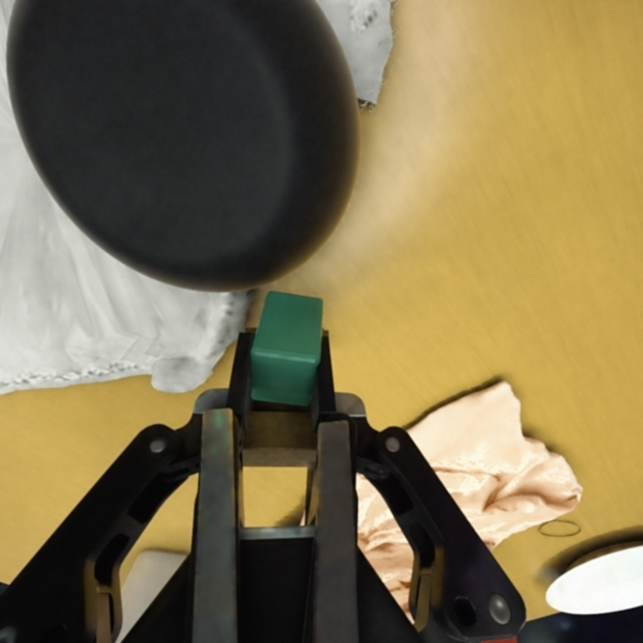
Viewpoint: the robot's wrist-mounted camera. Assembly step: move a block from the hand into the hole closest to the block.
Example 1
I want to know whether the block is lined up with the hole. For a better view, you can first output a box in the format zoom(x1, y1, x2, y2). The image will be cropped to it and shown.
zoom(190, 270, 380, 460)
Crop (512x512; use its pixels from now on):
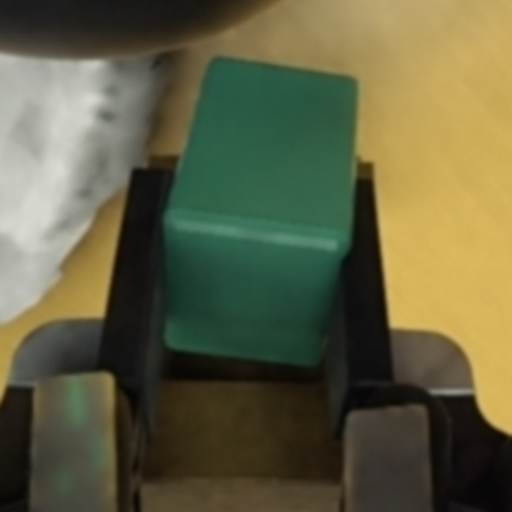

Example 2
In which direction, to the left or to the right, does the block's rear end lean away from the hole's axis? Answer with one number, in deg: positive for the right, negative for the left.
6

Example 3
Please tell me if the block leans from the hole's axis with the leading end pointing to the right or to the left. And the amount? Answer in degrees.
left, 6 degrees

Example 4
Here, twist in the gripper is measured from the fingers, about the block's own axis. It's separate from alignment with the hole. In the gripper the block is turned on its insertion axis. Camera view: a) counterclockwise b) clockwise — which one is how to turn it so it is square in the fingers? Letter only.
a

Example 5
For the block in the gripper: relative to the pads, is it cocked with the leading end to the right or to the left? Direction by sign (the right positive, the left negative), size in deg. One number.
-2

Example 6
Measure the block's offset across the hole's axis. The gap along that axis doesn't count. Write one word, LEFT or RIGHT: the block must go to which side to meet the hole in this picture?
LEFT

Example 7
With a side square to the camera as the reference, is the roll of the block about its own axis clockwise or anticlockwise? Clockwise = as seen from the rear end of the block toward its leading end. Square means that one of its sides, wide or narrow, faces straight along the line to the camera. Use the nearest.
clockwise

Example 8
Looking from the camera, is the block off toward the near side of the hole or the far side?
Near side

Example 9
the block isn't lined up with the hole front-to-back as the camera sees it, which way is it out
forward, toward the camera

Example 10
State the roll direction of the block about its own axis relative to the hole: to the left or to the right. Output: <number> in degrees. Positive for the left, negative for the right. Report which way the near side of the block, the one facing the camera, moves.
4

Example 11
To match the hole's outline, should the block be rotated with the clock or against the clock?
against

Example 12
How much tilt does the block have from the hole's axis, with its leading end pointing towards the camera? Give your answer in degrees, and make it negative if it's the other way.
4
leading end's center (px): (257, 271)
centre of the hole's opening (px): (248, 276)
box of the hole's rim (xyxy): [148, 185, 330, 383]
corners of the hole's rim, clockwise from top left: (179, 185), (330, 190), (328, 383), (148, 380)
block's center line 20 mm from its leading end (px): (265, 205)
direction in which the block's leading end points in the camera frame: [-0.16, 0.71, 0.68]
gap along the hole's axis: 4.7 mm
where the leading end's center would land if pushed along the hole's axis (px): (257, 283)
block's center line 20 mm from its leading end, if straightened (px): (254, 212)
